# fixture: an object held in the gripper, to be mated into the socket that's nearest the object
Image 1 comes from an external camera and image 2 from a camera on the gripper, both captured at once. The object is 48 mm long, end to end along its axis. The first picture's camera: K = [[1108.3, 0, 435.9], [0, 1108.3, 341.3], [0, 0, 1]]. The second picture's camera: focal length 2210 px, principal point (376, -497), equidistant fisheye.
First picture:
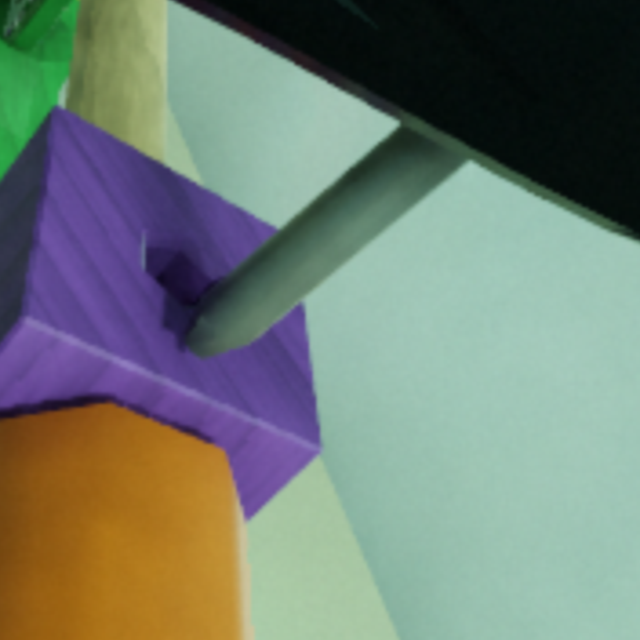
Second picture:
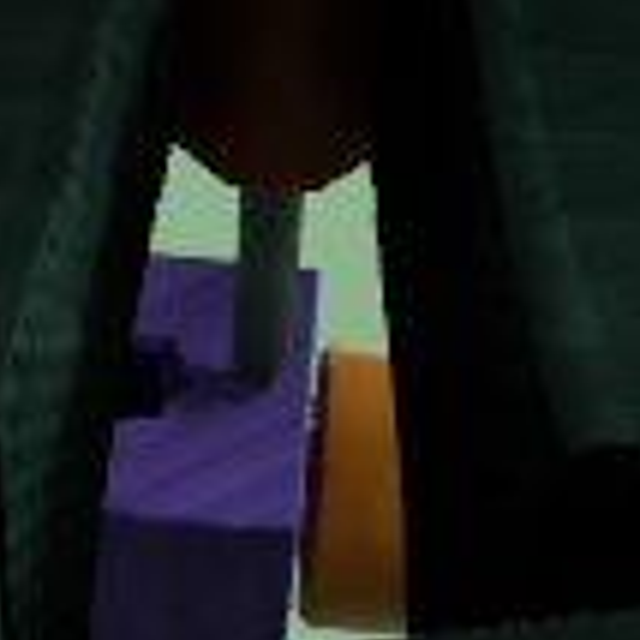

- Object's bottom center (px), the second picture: (259, 382)
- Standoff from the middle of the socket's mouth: 1 mm
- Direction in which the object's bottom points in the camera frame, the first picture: [-0.75, 0.57, 0.34]
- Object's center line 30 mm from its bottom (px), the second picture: (281, 52)
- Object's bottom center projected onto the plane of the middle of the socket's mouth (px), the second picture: (259, 387)
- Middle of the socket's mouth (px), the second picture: (134, 376)
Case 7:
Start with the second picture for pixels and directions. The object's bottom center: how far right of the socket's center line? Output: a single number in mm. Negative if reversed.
8
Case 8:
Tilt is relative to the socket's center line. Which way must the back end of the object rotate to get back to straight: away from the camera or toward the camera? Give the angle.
Toward the camera, 7.7°
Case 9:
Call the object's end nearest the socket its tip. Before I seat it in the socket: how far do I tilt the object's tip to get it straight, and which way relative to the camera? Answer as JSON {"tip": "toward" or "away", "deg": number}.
{"tip": "away", "deg": 7.7}
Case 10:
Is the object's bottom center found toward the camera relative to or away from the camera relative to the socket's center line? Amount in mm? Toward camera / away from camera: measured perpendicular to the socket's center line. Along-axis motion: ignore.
0 mm
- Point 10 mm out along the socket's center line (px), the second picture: (135, 292)
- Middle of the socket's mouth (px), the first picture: (186, 270)
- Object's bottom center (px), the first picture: (194, 347)
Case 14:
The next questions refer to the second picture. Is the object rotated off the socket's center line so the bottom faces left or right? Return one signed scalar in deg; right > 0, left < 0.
0.5
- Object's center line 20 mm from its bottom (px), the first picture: (423, 152)
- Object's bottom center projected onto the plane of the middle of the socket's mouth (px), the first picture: (188, 353)
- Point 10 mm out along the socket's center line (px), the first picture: (270, 172)
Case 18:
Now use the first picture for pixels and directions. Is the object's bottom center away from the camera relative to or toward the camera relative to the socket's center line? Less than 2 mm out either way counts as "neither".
Toward
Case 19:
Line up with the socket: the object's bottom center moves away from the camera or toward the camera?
Away
